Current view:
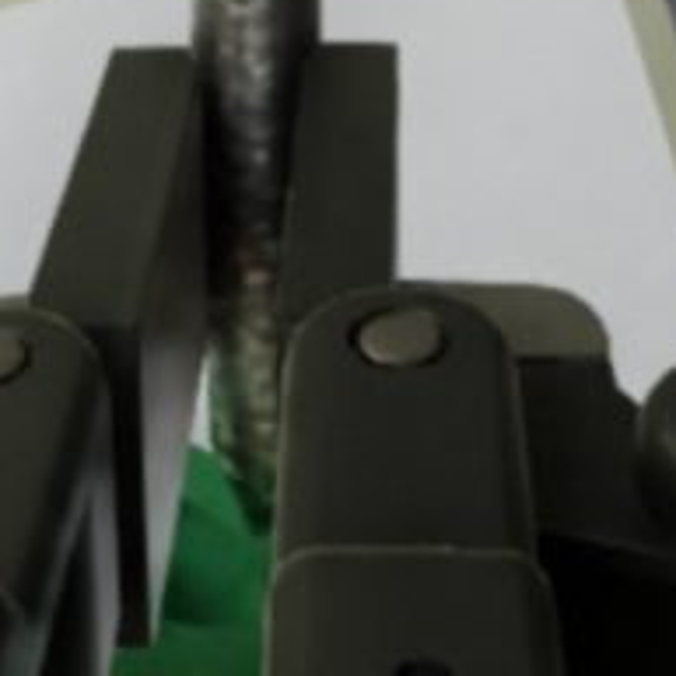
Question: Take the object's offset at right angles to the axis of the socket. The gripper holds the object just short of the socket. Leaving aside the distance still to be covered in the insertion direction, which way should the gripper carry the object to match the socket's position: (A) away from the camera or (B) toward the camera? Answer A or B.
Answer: B
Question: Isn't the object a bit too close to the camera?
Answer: No
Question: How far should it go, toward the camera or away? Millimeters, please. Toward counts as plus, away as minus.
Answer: +6.2 mm
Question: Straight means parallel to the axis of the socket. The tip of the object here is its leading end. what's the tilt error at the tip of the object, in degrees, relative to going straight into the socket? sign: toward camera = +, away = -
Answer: -9.9°
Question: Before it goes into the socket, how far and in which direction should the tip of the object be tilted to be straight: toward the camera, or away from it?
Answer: 9.9° toward the camera
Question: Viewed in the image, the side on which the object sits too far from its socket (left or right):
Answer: Right
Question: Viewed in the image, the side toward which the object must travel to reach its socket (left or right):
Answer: Left
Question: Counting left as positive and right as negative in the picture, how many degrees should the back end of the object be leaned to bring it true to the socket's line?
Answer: -24.4°
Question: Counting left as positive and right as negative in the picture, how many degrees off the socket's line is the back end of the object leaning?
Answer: 24.4°
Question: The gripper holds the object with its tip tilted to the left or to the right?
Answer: The tip is tilted to the right.
